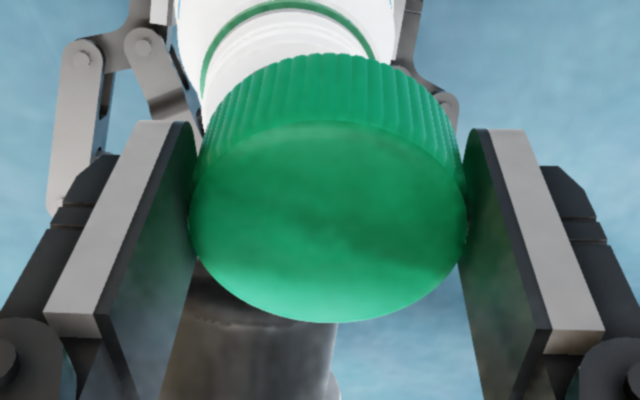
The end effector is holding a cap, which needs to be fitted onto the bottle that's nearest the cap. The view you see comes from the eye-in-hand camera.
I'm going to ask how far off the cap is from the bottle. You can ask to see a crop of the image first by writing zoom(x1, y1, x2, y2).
zoom(130, 0, 520, 390)
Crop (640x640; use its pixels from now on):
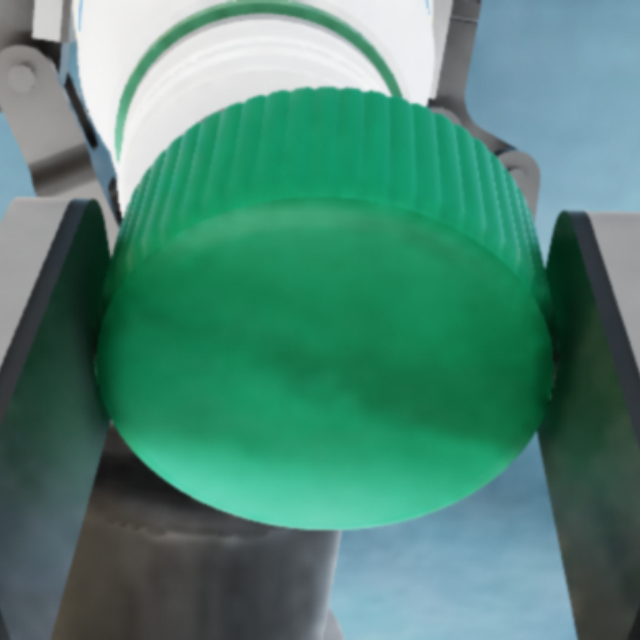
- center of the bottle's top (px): (267,204)
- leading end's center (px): (327,275)
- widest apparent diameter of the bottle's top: 292 px
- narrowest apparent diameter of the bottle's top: 256 px
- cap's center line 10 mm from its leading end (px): (325,340)
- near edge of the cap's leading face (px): (310,84)
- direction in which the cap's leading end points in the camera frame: [0.03, -0.65, 0.76]
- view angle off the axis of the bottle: 30°
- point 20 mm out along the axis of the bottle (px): (273,303)
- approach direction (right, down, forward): [-0.07, -0.60, 0.79]
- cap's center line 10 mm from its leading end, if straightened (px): (336,335)
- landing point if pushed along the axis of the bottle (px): (313,183)
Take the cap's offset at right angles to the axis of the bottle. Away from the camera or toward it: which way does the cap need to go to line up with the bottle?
away
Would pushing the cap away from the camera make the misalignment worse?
No
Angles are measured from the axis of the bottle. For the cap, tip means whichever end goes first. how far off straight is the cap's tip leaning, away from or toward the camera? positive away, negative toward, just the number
-3°
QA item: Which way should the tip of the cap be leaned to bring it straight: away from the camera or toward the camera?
The tip should be leaned 3° away from the camera.
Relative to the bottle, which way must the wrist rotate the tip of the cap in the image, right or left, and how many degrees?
Left, 6 degrees
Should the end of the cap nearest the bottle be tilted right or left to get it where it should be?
left
